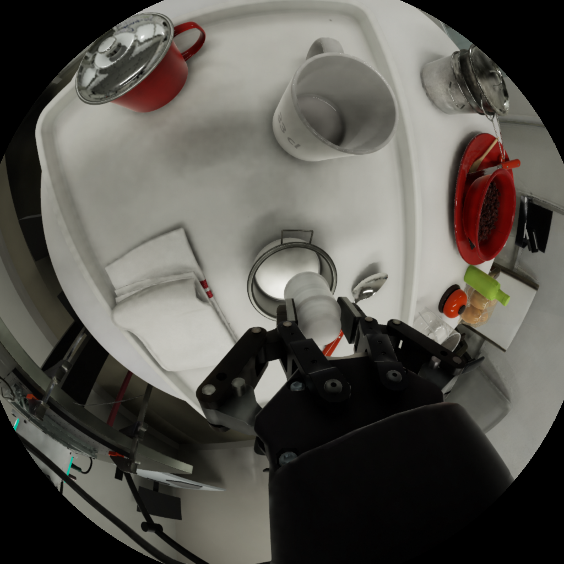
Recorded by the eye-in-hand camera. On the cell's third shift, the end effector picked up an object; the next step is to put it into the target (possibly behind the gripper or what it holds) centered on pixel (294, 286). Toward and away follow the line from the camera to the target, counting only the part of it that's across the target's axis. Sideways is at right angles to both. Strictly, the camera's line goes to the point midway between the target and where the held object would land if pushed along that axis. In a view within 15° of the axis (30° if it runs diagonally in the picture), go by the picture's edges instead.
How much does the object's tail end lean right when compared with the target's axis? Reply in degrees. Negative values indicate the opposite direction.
-1
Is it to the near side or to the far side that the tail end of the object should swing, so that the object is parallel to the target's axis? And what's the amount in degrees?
11° to the far side
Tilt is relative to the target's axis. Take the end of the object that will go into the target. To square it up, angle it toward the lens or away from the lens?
Toward the lens
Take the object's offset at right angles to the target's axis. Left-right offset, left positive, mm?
-9.2 mm
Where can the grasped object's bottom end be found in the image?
(306, 293)
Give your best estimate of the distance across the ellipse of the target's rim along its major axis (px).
82
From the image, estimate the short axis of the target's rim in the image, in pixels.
70
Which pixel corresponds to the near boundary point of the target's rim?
(278, 251)
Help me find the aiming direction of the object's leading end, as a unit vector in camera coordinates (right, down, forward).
[-0.06, -0.34, 0.94]
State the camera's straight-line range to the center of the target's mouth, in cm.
22.5 cm
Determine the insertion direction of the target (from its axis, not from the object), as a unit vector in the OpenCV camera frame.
[-0.15, -0.48, 0.86]
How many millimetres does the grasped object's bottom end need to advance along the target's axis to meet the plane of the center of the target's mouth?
20.3 mm
